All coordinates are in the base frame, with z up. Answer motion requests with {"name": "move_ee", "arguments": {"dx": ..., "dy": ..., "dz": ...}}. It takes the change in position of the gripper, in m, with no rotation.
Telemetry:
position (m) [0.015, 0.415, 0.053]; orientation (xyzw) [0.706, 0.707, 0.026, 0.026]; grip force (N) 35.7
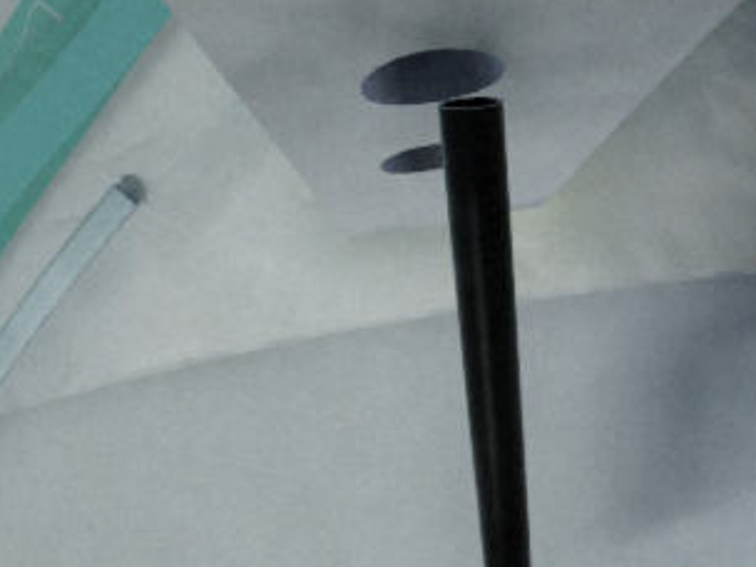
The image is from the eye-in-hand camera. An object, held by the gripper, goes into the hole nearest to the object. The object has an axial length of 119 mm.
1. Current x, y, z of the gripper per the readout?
[0.015, 0.415, 0.053]
